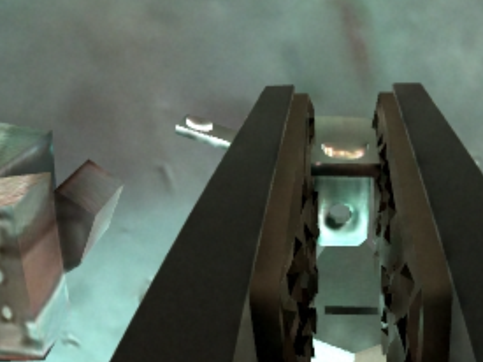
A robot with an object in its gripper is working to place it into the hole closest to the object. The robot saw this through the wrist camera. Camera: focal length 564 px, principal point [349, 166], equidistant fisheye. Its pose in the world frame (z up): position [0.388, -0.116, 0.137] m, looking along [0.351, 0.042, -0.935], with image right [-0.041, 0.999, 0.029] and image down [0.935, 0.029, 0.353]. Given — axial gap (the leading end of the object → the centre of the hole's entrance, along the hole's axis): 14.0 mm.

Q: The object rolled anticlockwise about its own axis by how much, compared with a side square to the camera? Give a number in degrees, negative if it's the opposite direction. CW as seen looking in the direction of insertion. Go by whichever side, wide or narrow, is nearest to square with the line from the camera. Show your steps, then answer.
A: Across its leading end, its midline runs from [311, 241] to [366, 242]
Square to the camera, that would run from [311, 241] to [366, 243]
So it's rolled about 2° anticlockwise
Answer: +2

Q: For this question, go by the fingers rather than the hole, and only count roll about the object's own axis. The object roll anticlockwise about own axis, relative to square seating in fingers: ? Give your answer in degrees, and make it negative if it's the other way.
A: +1

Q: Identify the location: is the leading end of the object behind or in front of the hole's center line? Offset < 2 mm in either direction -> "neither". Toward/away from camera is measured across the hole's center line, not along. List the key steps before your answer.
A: Leading end at [339, 242], hole at [351, 310]
Gap along the axis ≈ 14.0 mm
Pushed straight in, it lands at [336, 311]
Its miss has a component of 1.3 px toward the viewer
Scale that way ≈ 3.21 px/mm
Offset = 1.3 / 3.21 = 0.4 mm
Answer: neither

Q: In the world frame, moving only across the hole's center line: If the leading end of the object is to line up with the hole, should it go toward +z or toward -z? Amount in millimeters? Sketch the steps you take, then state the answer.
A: Move to the right ≈ 2.7 mm, along [0.00, 1.00, 0.05]
Move away from the viewer ≈ 0.4 mm, along [0.00, 0.05, -1.00]
z: 2.7 × 0.05 + 0.4 × -1.0 = -0.3 mm
Answer: 0.3 mm -z

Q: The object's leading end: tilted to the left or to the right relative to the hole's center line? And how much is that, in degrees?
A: 0°

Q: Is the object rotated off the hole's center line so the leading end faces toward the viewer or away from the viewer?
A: away

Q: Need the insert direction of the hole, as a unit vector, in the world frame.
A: [1.00, 0.00, 0.00]

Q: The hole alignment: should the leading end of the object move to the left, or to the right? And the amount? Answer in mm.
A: 2.7 mm right

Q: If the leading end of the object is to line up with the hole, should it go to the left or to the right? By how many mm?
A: 2.7 mm right

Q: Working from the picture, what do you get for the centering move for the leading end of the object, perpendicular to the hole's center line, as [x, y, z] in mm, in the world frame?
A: [0.0, 2.7, -0.3]

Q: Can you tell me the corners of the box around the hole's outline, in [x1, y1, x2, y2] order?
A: [324, 306, 379, 315]

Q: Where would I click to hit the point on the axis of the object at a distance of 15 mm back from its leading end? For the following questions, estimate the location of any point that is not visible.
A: [341, 162]

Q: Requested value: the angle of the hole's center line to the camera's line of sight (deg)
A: 55

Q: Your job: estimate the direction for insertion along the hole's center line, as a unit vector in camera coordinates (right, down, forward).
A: [-0.04, 0.94, 0.35]

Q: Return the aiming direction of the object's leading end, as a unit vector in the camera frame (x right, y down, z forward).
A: [-0.04, 0.88, 0.47]

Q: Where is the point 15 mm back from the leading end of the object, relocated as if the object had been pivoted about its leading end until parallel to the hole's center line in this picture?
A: [342, 156]
